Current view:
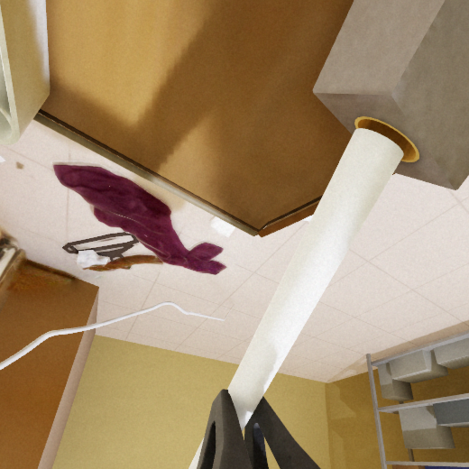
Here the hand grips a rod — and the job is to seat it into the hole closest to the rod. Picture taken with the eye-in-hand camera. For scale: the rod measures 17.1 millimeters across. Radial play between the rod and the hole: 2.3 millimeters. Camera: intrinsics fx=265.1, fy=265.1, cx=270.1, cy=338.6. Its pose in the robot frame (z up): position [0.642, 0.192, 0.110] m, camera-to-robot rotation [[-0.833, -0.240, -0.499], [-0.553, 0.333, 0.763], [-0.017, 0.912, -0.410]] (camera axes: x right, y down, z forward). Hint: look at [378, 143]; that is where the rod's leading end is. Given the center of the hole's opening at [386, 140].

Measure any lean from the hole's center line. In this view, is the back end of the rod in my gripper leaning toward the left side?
No

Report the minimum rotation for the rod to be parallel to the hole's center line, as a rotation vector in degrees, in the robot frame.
[-1, 2, -3]

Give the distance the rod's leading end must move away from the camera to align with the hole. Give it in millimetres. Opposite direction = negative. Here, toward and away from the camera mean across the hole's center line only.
3.8

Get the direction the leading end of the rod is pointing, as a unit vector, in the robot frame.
[0.06, -0.83, -0.55]

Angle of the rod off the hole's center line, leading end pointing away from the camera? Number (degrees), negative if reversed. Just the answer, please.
-1.3

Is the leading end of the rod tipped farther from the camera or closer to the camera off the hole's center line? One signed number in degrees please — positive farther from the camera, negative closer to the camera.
-1.3

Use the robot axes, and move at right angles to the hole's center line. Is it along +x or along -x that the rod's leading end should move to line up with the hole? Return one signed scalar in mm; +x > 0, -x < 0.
-3.3
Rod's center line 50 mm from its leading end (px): [303, 283]
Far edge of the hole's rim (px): [380, 150]
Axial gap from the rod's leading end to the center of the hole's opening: 2.7 mm
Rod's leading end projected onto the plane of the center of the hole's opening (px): [384, 134]
